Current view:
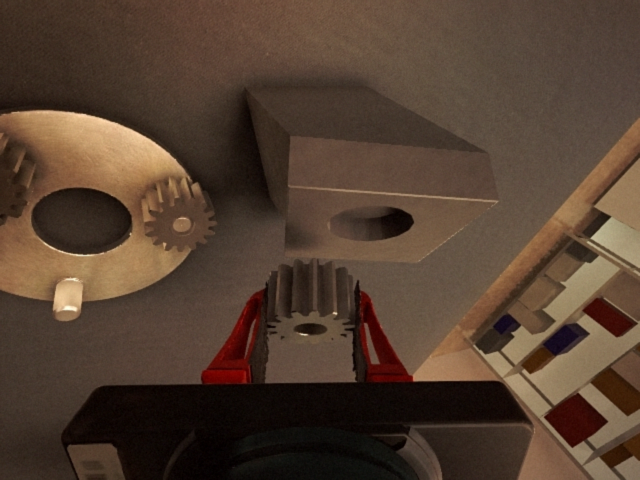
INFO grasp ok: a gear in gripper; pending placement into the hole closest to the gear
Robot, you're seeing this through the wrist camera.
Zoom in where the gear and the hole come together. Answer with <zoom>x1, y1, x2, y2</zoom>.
<zoom>150, 150, 480, 480</zoom>
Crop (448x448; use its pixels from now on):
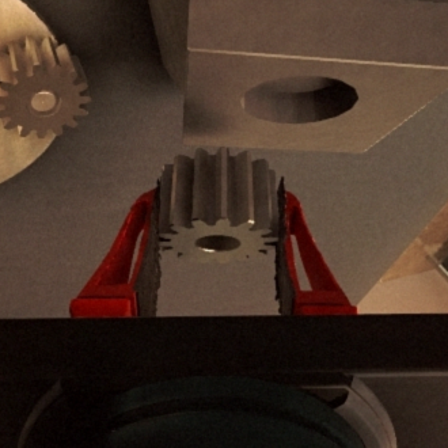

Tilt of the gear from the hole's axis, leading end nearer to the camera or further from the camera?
further

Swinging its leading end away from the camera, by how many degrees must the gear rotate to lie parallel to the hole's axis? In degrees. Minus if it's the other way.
-13.8

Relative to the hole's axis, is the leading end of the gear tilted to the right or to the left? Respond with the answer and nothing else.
left

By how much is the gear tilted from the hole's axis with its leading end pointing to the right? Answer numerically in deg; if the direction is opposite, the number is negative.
-2.0

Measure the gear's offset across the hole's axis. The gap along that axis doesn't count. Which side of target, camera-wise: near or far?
Near.

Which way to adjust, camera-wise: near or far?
Far.

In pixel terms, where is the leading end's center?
[218, 177]

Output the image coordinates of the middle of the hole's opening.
[298, 102]

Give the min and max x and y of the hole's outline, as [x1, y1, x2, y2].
[241, 75, 357, 123]

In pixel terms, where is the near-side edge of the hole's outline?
[303, 75]

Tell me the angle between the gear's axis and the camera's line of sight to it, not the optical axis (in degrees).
61.5°

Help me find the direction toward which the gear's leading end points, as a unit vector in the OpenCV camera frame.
[-0.01, -0.81, 0.58]

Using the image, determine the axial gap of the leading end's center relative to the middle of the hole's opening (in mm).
31 mm

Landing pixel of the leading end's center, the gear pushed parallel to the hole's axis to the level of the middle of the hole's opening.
[219, 101]

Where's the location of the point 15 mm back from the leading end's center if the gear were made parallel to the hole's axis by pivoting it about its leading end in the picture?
[217, 217]

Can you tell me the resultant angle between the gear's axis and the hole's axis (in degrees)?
14.0°
